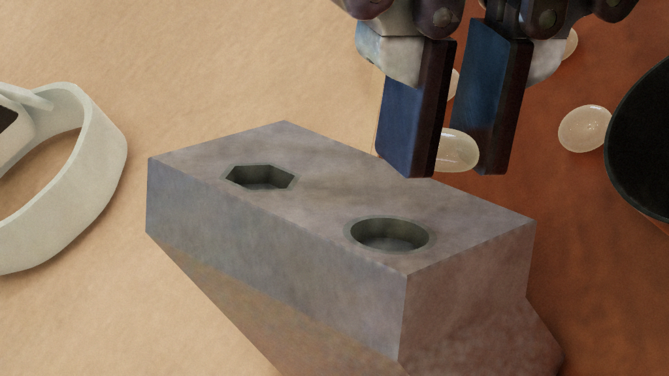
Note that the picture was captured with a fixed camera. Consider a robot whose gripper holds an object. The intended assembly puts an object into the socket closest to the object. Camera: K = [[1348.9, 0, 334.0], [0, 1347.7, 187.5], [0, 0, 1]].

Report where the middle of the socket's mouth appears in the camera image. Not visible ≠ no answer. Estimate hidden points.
(389, 234)
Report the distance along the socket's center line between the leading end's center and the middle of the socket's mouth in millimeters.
20.8 mm
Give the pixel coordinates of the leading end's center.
(441, 166)
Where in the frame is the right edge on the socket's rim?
(430, 238)
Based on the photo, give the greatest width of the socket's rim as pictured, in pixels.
79 px
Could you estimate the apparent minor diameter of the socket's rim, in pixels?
32 px
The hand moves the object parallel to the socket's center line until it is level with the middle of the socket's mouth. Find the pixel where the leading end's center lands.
(432, 237)
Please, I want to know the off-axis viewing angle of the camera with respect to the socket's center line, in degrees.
66 deg
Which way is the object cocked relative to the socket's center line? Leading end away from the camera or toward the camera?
toward
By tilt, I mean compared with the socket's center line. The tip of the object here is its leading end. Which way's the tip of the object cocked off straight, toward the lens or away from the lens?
Toward
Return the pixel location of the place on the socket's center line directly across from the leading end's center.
(397, 162)
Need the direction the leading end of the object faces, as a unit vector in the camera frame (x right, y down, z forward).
[-0.09, 0.96, 0.26]
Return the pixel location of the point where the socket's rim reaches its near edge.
(387, 250)
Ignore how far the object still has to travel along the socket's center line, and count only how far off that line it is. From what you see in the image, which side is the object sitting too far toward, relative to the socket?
The right
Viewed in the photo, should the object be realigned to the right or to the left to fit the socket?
Left
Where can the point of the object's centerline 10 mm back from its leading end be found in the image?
(445, 129)
